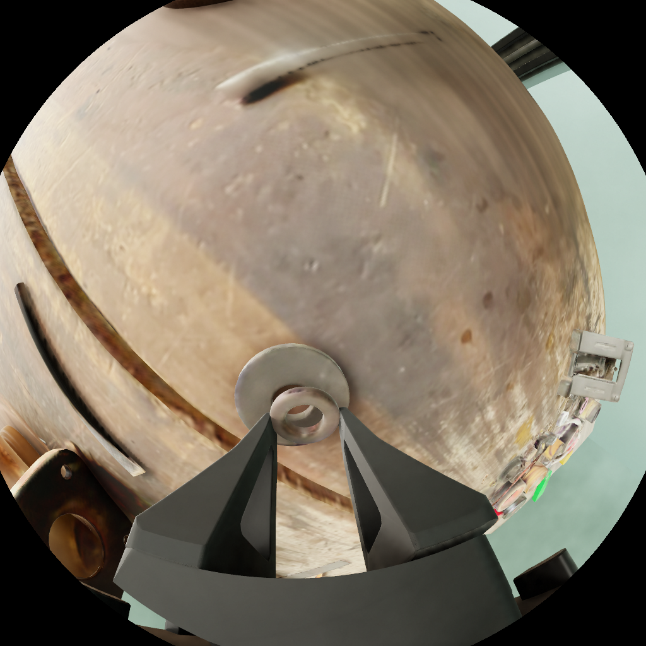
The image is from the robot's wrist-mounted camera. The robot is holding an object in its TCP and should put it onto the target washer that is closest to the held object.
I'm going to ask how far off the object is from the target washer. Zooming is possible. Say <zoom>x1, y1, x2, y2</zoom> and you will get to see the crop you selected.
<zoom>210, 270, 450, 510</zoom>
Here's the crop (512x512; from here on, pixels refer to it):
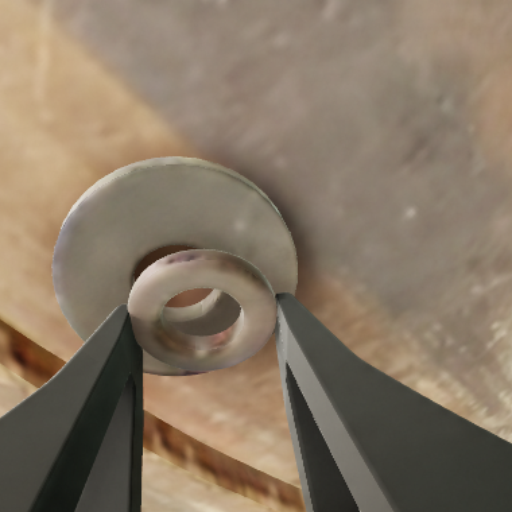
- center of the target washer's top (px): (177,285)
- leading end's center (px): (202,307)
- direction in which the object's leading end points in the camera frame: [-0.09, -0.36, 0.93]
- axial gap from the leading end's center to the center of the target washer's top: 7.6 mm
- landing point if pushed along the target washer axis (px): (198,287)
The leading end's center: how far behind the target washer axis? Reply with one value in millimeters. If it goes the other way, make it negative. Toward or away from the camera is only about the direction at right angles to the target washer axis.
1.1
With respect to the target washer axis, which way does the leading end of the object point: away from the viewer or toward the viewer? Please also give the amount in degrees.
6 degrees toward
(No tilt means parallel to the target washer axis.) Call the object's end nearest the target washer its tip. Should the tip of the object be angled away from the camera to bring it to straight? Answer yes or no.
yes
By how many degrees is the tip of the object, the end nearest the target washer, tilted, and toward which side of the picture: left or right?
4° to the right
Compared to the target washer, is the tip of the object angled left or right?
Right.
